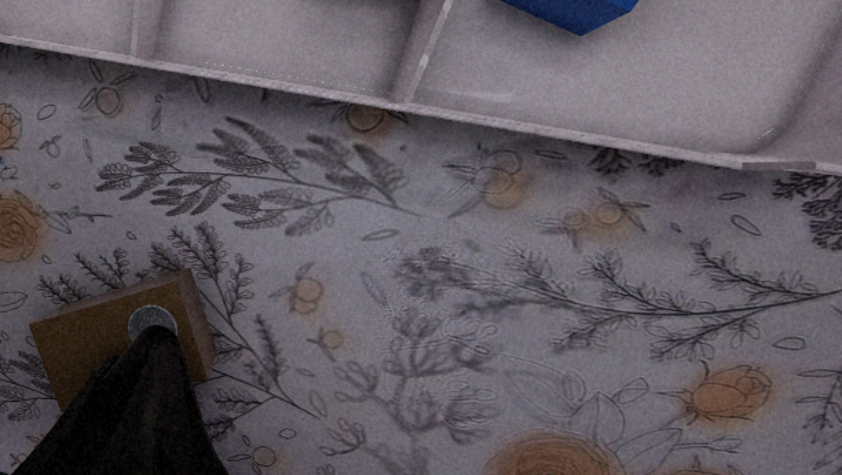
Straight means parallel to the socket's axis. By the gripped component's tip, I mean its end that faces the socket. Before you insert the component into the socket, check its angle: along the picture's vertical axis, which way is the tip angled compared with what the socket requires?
Up

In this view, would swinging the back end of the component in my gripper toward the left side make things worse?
Yes

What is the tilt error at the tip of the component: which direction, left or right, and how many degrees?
Right, 3°

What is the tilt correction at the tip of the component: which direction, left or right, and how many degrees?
Left, 3°

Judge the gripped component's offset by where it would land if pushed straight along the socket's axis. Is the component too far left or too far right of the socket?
right

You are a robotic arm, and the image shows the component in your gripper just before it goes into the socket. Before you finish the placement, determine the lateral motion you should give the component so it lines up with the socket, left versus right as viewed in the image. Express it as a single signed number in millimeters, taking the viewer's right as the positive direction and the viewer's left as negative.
-2 mm

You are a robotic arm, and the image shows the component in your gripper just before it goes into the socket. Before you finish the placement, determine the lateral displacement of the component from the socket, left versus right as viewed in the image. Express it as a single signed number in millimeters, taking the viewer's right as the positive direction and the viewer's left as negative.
+2 mm

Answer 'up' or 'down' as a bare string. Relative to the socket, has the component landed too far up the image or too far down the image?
down

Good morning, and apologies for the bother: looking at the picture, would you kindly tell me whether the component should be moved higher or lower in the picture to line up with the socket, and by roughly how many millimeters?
Higher, by 5 mm
